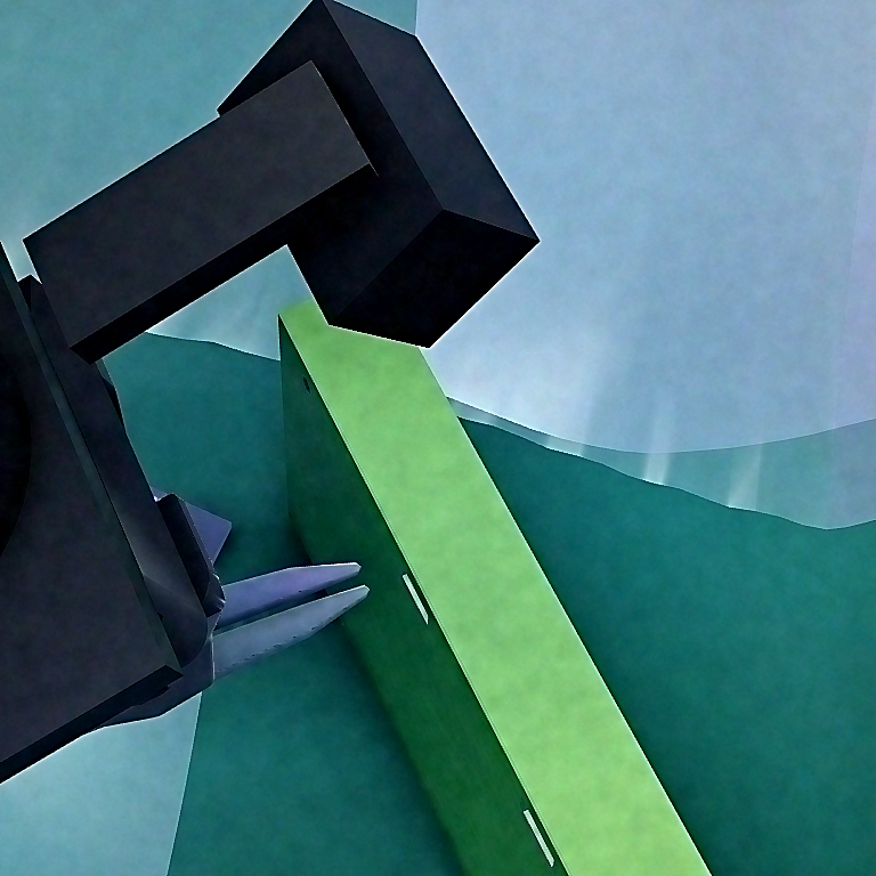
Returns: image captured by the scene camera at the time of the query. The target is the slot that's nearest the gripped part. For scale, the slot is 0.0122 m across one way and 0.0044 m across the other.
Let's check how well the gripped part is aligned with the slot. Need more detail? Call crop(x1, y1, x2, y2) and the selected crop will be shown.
crop(190, 380, 530, 720)
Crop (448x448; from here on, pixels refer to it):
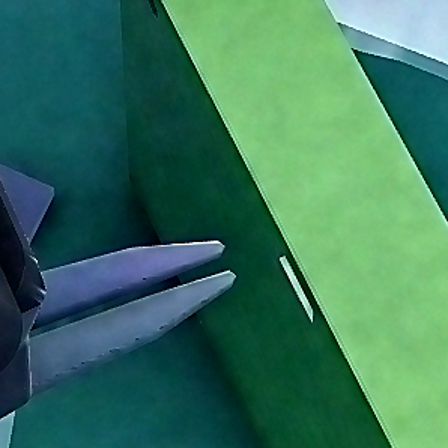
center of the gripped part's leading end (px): (231, 260)
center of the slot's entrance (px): (295, 284)
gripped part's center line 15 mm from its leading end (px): (142, 292)
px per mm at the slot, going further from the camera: 1.4
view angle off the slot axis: 78 deg
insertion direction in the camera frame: [0.90, -0.35, 0.25]
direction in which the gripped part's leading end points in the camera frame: [0.90, -0.31, 0.33]
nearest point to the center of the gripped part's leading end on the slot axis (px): (249, 303)
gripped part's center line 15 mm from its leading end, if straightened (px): (142, 296)
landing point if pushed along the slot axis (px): (277, 241)
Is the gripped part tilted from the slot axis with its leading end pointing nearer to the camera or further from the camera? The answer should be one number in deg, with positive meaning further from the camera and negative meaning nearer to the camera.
4
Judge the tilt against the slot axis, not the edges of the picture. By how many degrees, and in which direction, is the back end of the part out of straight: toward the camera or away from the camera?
4°, toward the camera
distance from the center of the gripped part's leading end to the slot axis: 7 mm
